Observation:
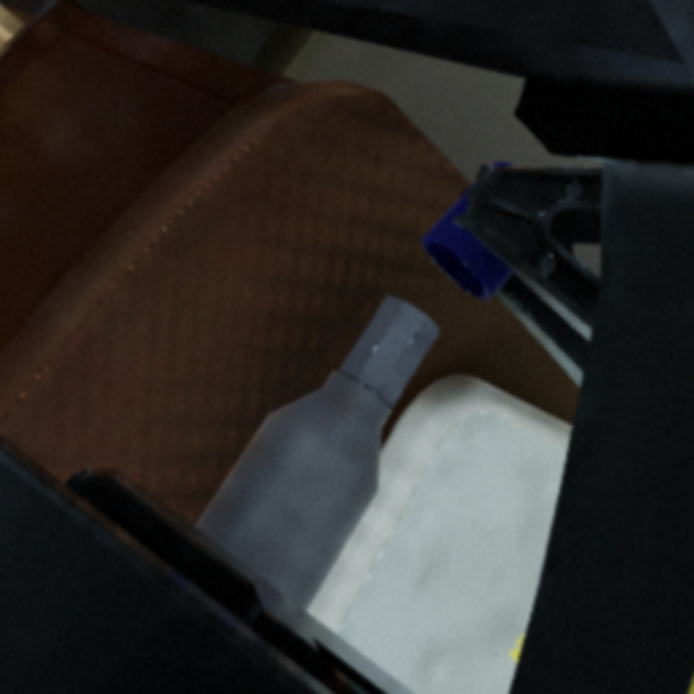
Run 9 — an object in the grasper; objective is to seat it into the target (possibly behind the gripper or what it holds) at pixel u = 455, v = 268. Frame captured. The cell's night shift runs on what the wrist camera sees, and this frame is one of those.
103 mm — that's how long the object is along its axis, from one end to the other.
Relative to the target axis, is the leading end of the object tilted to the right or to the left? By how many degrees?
10.4 degrees left
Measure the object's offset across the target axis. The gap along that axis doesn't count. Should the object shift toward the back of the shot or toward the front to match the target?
Toward the front
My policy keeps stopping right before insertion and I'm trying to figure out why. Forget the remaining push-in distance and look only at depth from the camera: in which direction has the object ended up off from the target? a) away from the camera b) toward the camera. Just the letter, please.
a
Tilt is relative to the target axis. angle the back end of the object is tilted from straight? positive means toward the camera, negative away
+3.6°
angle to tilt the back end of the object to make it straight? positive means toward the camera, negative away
-3.6°
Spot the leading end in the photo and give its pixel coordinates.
(412, 314)
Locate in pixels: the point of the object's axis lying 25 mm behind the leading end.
(347, 418)
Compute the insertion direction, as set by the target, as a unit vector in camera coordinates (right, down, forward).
[0.70, -0.68, 0.25]
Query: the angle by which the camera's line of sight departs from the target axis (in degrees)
75.5
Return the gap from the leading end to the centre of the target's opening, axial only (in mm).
10.9
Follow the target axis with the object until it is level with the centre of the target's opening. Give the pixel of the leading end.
(447, 277)
